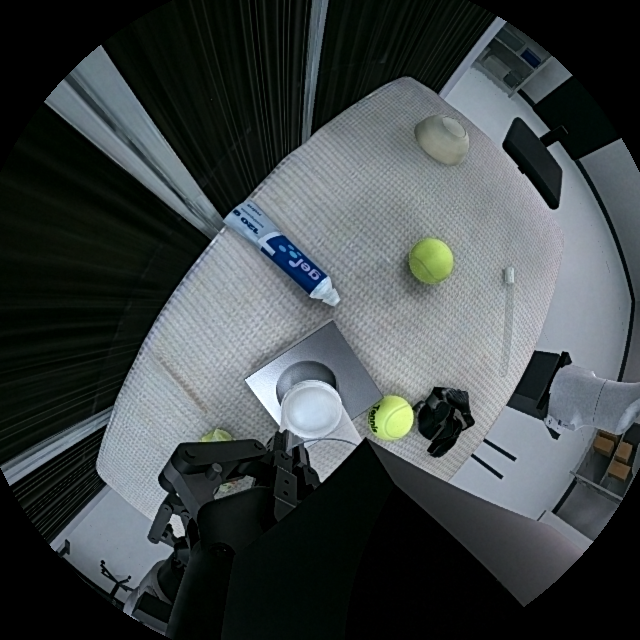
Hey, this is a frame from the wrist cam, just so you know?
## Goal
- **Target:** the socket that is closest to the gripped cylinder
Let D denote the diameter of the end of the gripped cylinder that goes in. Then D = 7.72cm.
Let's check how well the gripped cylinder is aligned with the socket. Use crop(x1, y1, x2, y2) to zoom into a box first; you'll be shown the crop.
crop(180, 290, 400, 510)
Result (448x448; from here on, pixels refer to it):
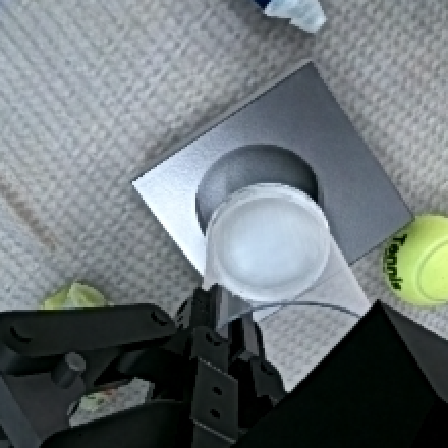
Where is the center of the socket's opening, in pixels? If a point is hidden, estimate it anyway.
x=260, y=206
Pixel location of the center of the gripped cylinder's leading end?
x=267, y=241
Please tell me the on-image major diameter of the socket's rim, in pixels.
129 px
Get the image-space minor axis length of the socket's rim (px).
121 px
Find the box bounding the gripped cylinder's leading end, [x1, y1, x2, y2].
[205, 182, 329, 294]
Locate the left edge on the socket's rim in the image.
x=196, y=216
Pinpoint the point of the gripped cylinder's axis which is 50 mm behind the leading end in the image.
x=274, y=277
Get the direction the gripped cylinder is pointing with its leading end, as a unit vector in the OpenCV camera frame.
[-0.10, -0.04, 0.99]
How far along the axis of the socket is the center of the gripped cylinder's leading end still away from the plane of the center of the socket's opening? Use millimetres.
Can't tell exactly at this size: probably 0 to 14 mm. A closer look would help.
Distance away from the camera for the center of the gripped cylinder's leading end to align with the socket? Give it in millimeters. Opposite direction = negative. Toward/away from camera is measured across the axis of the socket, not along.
-23
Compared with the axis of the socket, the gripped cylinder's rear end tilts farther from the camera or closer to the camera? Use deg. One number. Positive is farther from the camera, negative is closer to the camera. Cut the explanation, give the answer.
1
